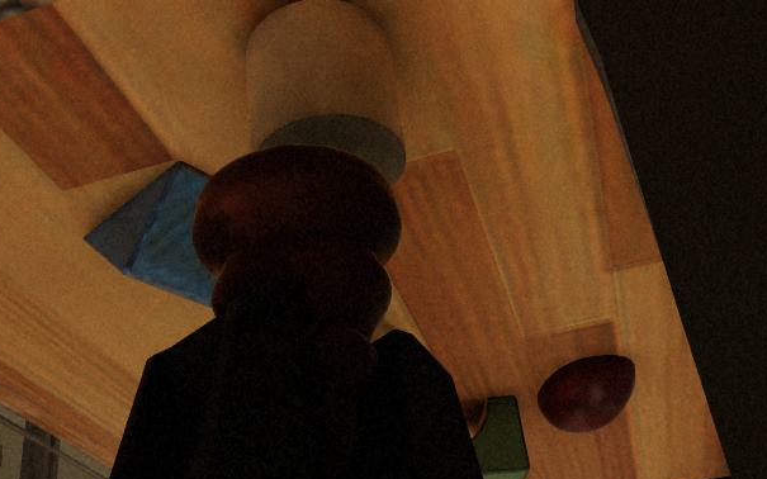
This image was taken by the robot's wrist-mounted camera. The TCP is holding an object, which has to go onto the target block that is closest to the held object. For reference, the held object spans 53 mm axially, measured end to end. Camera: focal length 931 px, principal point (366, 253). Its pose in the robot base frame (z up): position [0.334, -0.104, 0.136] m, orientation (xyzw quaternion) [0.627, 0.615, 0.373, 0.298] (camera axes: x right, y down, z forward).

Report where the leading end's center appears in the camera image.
(295, 195)
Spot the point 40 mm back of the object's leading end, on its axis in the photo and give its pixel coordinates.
(311, 421)
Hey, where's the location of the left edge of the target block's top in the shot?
(250, 174)
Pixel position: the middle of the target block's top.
(329, 168)
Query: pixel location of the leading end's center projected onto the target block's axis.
(335, 229)
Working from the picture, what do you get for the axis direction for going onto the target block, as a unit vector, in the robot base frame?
[0.00, 0.00, -1.00]
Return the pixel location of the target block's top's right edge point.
(407, 161)
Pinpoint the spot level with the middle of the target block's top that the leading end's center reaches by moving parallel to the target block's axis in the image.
(290, 132)
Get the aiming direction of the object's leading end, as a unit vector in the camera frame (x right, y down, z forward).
[-0.10, -0.83, 0.54]
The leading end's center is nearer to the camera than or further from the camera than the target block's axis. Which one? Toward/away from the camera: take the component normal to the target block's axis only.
nearer
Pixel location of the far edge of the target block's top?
(332, 213)
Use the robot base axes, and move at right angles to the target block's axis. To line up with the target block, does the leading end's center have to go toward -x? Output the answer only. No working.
no
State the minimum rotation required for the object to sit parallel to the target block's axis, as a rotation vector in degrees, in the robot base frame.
[0, 0, 0]
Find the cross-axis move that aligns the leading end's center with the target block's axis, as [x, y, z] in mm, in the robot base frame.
[10.5, 6.8, 0.0]
